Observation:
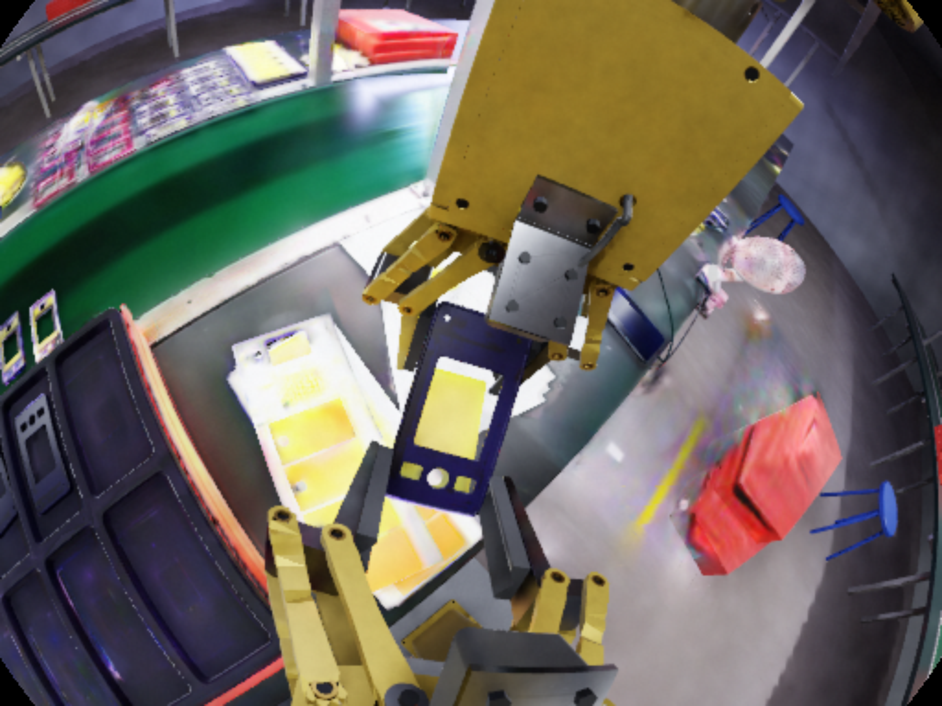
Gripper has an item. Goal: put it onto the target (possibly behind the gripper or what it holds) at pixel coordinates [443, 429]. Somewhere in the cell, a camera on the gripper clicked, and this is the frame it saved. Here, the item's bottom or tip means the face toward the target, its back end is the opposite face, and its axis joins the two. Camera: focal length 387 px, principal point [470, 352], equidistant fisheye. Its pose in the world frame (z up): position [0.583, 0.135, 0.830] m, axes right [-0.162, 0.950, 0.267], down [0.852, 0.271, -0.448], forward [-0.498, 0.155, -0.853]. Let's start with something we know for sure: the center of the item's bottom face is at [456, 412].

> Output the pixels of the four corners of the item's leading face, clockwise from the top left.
[437, 299], [532, 331], [475, 515], [380, 491]
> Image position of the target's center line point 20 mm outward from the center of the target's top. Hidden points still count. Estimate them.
[450, 420]
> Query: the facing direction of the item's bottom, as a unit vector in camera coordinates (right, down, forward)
[-0.17, 0.02, 0.99]
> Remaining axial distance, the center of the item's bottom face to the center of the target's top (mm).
Unclear at this size: roughly 21 to 46 mm. A closer look would help.
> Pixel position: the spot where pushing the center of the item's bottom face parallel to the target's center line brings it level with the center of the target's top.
[440, 433]
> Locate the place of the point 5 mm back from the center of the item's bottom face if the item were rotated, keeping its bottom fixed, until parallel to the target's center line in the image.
[459, 408]
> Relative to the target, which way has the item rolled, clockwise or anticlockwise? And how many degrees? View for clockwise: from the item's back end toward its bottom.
Clockwise, 2°
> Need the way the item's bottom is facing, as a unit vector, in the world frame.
[-0.44, 0.00, -0.90]
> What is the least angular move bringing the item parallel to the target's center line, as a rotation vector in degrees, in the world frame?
[0, -26, 0]
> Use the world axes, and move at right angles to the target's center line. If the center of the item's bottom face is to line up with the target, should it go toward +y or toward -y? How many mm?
+y, 1.0 mm
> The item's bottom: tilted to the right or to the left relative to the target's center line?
Right
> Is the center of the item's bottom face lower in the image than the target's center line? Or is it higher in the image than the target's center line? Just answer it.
Lower
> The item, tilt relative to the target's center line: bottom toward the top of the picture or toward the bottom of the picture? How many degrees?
Up, 26°
